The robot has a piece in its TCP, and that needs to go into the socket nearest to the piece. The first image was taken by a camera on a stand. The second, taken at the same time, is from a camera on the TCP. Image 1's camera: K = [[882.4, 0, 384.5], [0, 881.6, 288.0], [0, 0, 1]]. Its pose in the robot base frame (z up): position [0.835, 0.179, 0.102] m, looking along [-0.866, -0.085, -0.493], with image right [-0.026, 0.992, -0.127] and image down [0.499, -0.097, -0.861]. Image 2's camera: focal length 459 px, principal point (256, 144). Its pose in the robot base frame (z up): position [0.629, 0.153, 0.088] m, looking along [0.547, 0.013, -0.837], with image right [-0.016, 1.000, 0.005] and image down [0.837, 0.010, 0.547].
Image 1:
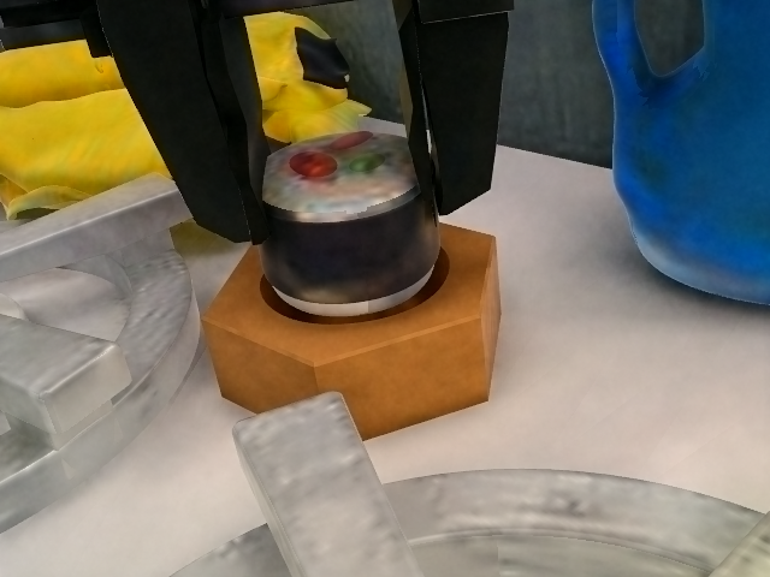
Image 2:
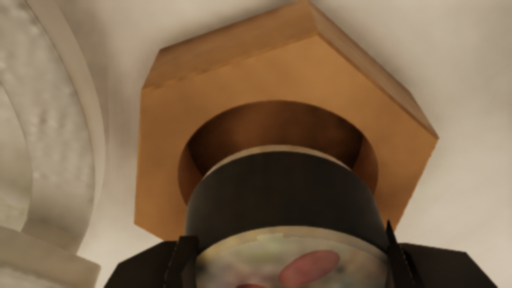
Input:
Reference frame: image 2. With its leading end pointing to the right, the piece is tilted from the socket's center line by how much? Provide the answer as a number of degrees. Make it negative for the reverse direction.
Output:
0
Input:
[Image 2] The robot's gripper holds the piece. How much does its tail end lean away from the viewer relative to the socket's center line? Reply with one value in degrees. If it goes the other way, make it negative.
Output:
4
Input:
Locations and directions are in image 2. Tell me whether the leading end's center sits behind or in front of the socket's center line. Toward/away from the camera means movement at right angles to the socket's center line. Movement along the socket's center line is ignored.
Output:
Behind
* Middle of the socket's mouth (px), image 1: (353, 273)
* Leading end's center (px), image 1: (353, 274)
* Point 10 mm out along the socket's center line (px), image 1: (346, 228)
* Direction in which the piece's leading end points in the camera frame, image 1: [0.12, 0.83, 0.55]
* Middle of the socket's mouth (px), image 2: (277, 185)
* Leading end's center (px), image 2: (278, 204)
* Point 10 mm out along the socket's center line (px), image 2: (279, 221)
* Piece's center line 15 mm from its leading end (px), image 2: (283, 268)
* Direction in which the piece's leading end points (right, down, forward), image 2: [-0.02, -0.60, 0.80]
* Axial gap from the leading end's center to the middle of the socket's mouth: 1.6 mm
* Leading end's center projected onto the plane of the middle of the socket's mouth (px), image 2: (278, 198)
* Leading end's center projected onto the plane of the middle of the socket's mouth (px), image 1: (354, 282)
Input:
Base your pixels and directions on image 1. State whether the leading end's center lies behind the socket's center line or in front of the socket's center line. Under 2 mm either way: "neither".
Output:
In front
